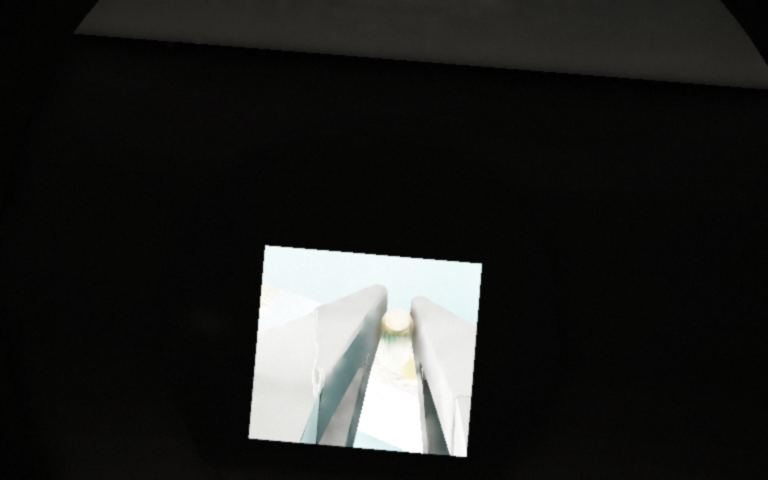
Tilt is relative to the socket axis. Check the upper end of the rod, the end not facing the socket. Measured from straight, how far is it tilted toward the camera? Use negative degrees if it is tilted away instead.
7°
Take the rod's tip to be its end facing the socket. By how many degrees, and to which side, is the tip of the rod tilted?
10° to the left
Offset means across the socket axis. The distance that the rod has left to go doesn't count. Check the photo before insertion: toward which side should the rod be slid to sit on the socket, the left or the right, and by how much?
The right, 4.4 mm
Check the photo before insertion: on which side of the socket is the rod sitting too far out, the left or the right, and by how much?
The left, 4.4 mm
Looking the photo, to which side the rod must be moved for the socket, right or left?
Right
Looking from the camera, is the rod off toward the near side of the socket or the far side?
Far side
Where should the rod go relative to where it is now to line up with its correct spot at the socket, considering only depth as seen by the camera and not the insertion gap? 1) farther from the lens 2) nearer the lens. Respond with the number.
2
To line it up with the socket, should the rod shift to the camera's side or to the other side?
the camera's side
